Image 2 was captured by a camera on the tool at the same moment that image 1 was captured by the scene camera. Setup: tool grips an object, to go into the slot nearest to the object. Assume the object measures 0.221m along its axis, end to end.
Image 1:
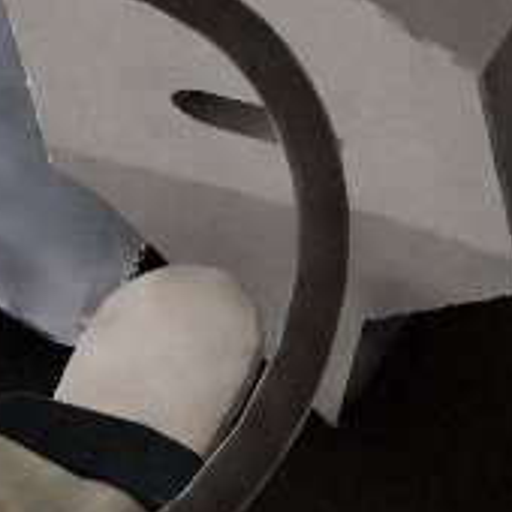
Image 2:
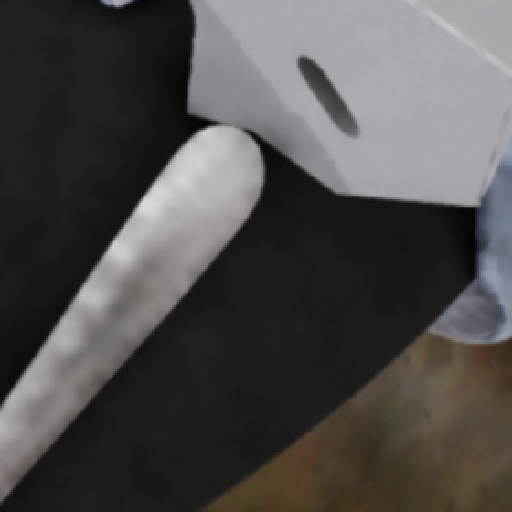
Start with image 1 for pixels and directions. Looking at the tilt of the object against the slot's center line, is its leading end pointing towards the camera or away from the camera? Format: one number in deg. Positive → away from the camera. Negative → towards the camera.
-4
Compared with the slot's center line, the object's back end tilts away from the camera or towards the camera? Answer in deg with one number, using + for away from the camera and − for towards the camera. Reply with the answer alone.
+4
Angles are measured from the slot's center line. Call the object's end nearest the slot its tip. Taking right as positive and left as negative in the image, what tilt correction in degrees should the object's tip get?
6°
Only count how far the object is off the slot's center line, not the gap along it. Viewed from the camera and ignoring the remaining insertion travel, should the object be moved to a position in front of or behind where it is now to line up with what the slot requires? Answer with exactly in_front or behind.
in_front
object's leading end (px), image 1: [210, 270]
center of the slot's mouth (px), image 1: [257, 122]
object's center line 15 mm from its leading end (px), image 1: [157, 378]
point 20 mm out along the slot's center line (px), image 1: [173, 250]
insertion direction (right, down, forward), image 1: [0.48, -0.71, 0.51]
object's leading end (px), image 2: [250, 138]
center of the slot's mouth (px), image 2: [329, 98]
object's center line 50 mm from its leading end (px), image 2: [85, 352]
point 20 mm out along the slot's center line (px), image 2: [276, 174]
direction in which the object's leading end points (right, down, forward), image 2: [0.59, -0.75, 0.29]
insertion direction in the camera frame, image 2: [0.56, -0.72, 0.41]
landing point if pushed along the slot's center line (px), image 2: [282, 96]
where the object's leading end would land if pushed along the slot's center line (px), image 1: [261, 191]
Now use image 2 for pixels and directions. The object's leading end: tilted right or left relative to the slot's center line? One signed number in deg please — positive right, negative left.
+1
